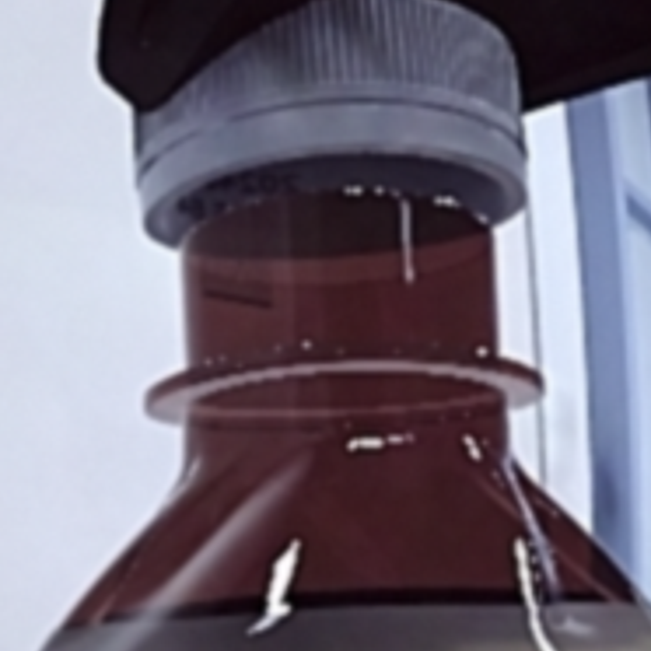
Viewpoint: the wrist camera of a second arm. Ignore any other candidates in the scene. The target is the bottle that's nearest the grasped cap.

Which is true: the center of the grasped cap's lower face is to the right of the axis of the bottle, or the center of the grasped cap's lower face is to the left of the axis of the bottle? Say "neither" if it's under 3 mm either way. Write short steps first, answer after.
Lower end at (335, 211), bottle at (337, 241)
Gap along the axis ≈ 2.9 mm
Pushed straight on, it lands at (336, 241)
Its miss has a component of 0.4 px to the left
Scale that way ≈ 12.94 px/mm
Offset = 0.4 / 12.94 = 0.0 mm
=> neither
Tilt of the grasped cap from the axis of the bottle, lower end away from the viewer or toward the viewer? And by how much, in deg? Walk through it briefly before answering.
Lower end at (335, 211)
10 mm back along its center line: (326, 112)
If it were straight, that would be at (331, 114)
The difference has a component of 2.8 px toward the viewer
At about 5.06 px/mm, that's 2.8 / 5.06 = 0.6 mm
Its back end leans asin(0.6 / 10) = 3° that way, so its lower end points away from the viewer
=> 3° away
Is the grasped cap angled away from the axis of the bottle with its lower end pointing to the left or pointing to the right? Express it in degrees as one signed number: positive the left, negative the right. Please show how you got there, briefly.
Lower end at (335, 211)
10 mm back along its center line: (326, 112)
If it were straight, that would be at (331, 114)
The difference has a component of 5.0 px to the left
At about 12.82 px/mm, that's 5.0 / 12.82 = 0.4 mm
Its back end leans asin(0.4 / 10) = 2° that way, so its lower end points to the right
=> -2
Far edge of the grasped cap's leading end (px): (337, 258)
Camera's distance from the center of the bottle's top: 8.1 cm
